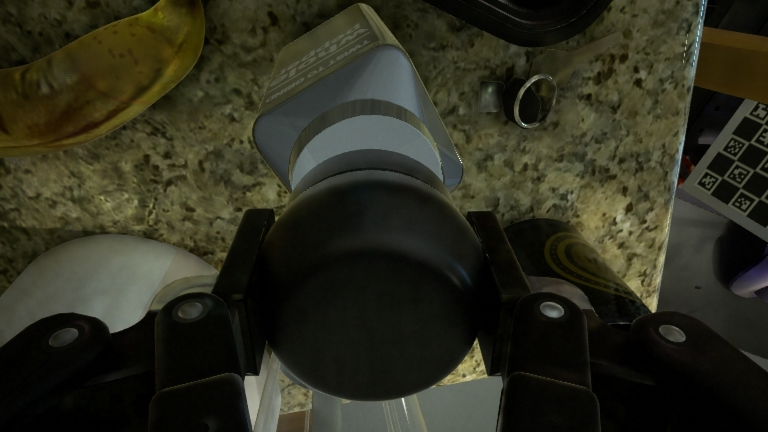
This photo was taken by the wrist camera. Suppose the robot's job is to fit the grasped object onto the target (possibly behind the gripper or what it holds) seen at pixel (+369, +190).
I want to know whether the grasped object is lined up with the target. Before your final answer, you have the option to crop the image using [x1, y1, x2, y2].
[210, 60, 570, 420]
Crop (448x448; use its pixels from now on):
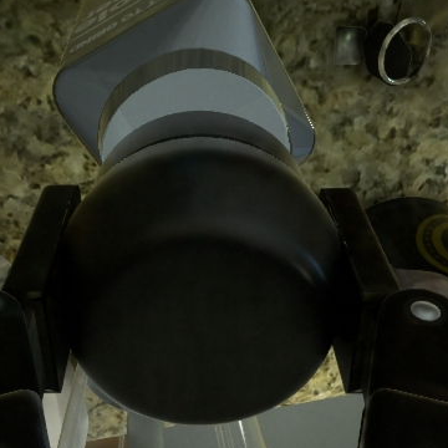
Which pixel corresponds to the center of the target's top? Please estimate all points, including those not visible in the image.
(198,162)
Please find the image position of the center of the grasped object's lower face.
(200,209)
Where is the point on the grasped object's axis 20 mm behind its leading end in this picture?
(201,261)
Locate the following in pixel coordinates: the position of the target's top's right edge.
(293,144)
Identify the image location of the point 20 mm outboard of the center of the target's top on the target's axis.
(207,207)
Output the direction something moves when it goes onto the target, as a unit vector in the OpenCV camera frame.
[-0.11, -0.47, 0.88]
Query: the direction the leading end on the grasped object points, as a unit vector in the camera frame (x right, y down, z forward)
[-0.04, -0.48, 0.88]
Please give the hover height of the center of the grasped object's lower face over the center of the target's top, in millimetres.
2
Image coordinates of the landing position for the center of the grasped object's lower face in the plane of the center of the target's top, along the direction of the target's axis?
(199,203)
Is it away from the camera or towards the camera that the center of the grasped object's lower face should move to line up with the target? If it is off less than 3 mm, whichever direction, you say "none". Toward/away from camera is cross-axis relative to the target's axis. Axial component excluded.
towards
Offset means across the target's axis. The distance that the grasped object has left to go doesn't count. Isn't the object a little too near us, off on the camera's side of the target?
No
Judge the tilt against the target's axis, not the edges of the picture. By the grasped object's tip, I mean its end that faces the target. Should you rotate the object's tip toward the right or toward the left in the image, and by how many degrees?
Toward the left, 4°
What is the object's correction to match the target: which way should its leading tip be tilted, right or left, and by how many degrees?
Left, 4 degrees
